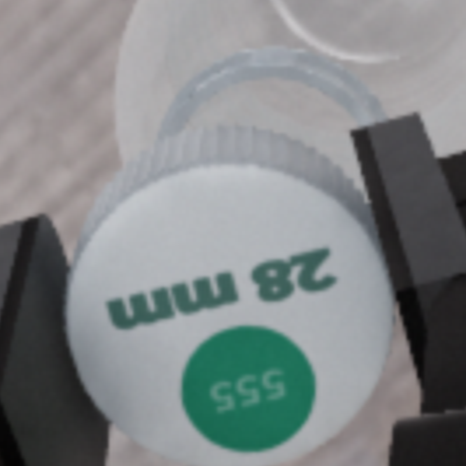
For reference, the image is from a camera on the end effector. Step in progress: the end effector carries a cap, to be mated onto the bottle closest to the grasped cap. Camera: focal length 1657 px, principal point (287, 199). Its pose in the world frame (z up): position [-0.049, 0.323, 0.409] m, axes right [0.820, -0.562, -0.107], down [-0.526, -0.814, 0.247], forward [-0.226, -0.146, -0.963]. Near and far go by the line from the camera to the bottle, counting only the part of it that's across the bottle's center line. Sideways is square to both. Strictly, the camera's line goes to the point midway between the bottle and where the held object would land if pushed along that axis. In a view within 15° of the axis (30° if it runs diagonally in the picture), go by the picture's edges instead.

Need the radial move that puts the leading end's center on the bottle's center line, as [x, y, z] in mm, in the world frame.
[-2.0, -0.7, 0.0]
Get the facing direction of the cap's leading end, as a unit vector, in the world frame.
[-0.10, 0.06, -0.99]
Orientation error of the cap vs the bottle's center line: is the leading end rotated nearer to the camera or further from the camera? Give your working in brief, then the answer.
Leading end at (231, 276)
10 mm back along its center line: (229, 308)
If it were straight, that would be at (217, 308)
The difference has a component of 5.5 px nearer to the camera
At about 10.16 px/mm, that's 5.5 / 10.16 = 0.5 mm
Its rear end leans asin(0.5 / 10) = 3° that way, so its leading end points further from the camera
Answer: Further
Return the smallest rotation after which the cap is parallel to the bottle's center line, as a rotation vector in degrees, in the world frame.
[-4, -6, 0]
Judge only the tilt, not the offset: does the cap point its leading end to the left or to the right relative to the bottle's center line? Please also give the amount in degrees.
Left, 6 deg
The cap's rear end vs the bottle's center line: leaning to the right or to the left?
Right
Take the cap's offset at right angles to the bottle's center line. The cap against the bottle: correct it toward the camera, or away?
away
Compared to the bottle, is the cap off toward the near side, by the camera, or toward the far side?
Toward the near side, 2.1 mm.
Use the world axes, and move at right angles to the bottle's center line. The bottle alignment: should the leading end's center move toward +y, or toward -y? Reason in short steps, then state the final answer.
Move to the right ≈ -0.4 mm, along [0.51, -0.86, 0.00]
Move further from the camera ≈ 2.1 mm, along [-0.86, -0.51, 0.00]
y: -0.4 × -0.86 + 2.1 × -0.51 = -0.7 mm
Answer: -y
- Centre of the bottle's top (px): (261, 206)
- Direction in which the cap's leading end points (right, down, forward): [-0.01, -0.24, 0.97]
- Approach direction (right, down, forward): [0.11, -0.25, 0.96]
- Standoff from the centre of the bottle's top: 34.2 mm
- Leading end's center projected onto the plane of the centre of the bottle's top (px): (272, 192)
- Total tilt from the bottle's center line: 7 deg
